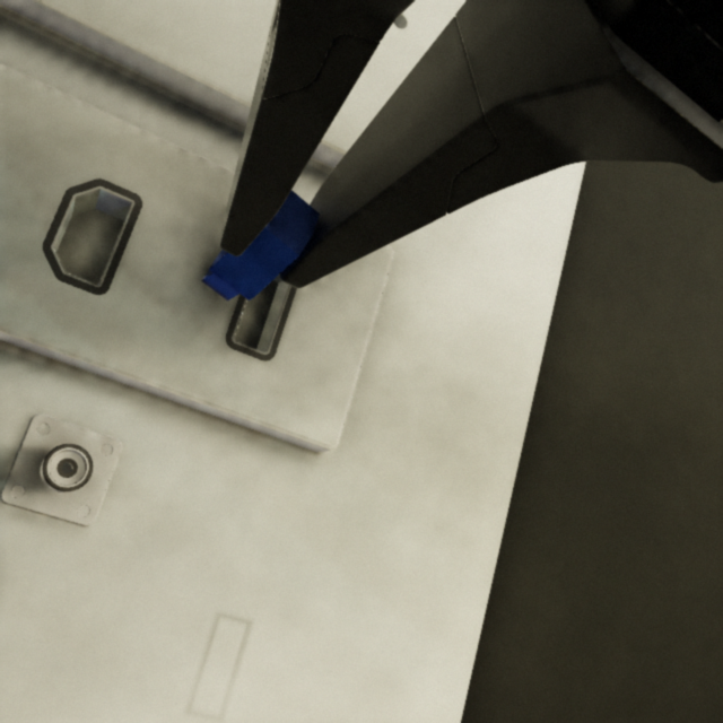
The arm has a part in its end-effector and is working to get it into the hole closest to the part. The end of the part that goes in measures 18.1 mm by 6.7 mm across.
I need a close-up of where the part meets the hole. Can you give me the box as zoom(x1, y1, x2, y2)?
zoom(50, 120, 350, 420)
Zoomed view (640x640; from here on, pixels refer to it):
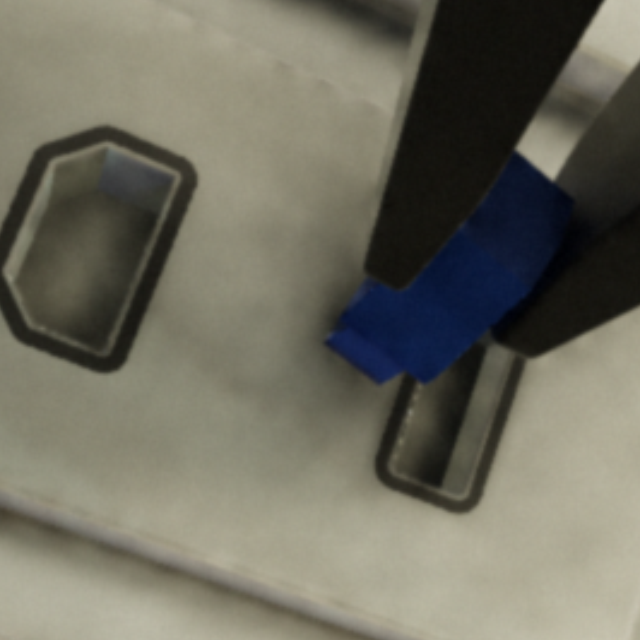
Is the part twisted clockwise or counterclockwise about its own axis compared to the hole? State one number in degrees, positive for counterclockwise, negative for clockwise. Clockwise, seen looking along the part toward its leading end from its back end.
-14
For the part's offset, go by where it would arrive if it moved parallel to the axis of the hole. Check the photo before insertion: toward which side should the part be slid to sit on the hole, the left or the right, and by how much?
The right, 6.9 mm
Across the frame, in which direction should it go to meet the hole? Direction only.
right
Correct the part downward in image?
Yes
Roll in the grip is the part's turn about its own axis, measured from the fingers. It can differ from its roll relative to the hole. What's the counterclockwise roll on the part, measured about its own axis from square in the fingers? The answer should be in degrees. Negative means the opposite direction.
-12
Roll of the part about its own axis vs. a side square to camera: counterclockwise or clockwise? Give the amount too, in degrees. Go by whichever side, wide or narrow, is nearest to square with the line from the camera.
19° counterclockwise
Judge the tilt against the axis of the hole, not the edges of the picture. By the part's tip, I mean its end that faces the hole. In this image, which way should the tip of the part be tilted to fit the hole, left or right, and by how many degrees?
Right, 8 degrees
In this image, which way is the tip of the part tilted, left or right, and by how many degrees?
Left, 8 degrees
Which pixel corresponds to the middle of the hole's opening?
(457, 393)
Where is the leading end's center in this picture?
(399, 293)
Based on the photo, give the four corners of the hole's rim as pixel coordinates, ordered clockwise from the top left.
(452, 291), (520, 321), (462, 497), (390, 469)
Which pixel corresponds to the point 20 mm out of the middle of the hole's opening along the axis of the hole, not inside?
(522, 342)
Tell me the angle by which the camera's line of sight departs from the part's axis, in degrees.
28
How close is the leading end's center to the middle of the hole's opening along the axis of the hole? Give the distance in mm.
3.0 mm
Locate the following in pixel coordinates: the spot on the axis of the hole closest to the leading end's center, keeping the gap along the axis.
(466, 386)
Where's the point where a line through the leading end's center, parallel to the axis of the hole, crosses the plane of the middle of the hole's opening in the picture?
(391, 301)
